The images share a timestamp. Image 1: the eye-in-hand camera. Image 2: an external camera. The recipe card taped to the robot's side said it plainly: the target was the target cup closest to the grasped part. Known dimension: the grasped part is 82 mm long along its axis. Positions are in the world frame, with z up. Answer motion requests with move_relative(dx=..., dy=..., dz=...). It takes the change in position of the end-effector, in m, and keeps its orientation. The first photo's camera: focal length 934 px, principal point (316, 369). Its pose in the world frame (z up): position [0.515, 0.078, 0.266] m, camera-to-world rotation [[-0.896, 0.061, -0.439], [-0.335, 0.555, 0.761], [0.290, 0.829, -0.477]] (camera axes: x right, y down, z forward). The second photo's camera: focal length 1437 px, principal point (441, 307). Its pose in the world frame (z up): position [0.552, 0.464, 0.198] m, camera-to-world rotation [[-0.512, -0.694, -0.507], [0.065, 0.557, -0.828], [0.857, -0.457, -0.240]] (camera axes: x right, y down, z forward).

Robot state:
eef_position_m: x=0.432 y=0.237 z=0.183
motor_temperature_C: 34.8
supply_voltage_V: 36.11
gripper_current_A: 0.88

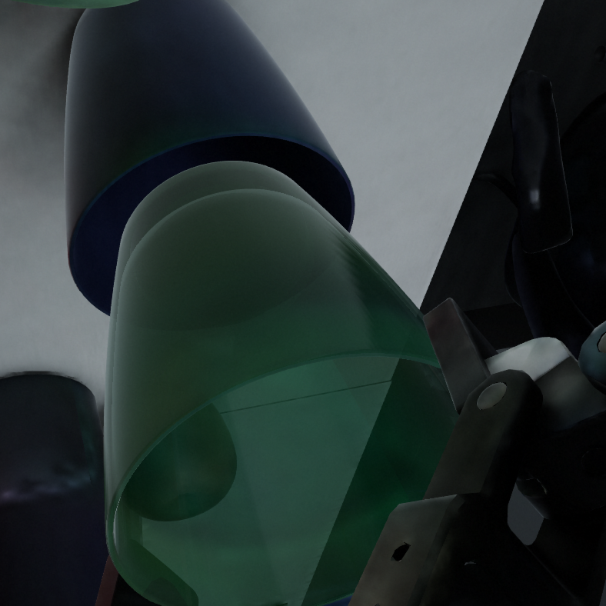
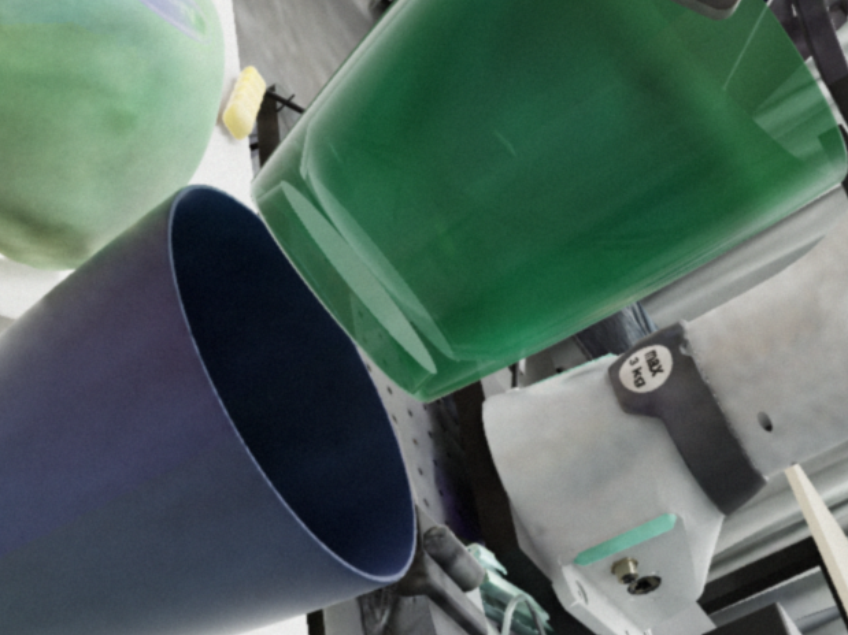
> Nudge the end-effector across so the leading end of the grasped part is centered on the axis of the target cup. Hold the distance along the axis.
move_relative(dx=-0.005, dy=0.011, dz=0.000)
